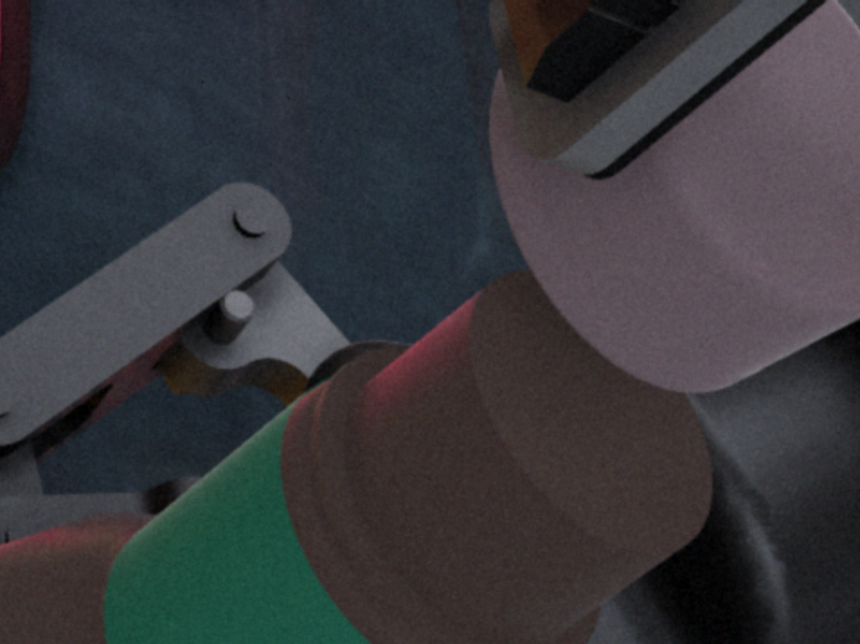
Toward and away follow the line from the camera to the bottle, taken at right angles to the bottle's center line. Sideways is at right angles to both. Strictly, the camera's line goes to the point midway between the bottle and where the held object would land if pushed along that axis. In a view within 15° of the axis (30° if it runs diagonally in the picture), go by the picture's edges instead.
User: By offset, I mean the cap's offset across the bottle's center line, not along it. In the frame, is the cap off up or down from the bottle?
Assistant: up

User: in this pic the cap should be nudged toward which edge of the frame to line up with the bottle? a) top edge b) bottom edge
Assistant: b

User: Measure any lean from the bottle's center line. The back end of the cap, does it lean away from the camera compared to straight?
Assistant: No

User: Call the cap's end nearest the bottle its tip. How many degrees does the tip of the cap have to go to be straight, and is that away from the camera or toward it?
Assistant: 6°, toward the camera

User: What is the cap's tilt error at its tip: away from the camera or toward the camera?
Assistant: The tip is off by 6° away from the camera.

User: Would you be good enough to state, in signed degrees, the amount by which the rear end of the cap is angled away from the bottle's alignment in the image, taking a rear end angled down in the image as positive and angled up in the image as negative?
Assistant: +8°

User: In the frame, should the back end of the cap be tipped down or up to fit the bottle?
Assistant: up

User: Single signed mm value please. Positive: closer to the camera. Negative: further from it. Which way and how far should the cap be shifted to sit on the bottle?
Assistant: 10.9
